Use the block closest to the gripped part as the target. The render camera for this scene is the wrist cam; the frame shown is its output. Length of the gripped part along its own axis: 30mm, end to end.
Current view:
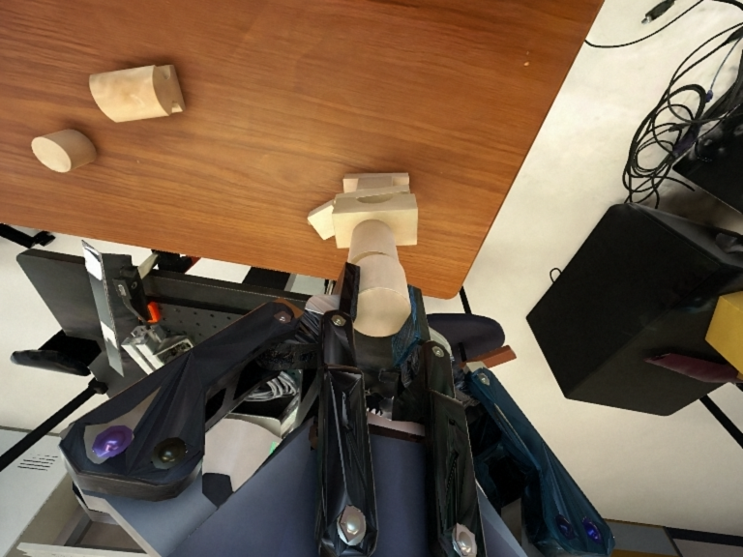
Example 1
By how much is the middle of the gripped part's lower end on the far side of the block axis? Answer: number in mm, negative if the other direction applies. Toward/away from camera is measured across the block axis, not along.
-6

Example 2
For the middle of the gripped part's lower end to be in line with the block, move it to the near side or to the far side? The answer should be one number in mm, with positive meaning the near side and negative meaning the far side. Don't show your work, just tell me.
-6

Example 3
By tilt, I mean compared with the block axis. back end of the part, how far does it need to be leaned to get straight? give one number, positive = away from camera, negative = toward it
+4.9°

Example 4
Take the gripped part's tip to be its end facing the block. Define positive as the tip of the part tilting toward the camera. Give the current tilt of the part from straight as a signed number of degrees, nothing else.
-4.9

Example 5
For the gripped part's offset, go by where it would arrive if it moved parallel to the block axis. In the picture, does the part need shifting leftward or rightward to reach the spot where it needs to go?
It needs shifting leftward.

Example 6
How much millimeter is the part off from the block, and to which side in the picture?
2 mm to the right

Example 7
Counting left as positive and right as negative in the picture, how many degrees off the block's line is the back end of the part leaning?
-2.1°

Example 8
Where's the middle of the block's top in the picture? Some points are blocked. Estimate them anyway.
(373, 274)

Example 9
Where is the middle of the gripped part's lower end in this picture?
(377, 277)

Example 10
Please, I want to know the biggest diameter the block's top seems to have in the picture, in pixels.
55

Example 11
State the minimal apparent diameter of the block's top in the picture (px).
44

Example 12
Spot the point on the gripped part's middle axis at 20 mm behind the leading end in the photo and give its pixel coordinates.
(378, 300)

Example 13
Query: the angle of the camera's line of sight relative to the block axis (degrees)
37.5

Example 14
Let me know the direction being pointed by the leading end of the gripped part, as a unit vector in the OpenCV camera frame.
[0.00, -0.55, 0.84]

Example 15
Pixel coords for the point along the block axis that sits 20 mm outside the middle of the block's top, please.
(372, 298)

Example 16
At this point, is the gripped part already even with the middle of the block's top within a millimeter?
No

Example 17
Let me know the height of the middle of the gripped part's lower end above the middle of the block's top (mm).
10

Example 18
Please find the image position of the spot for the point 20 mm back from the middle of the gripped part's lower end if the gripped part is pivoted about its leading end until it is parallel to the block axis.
(376, 303)

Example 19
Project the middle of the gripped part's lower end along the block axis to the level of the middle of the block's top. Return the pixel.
(378, 266)

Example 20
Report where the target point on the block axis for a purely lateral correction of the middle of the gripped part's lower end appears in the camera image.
(372, 285)

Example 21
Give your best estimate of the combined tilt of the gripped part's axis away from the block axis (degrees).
5.3
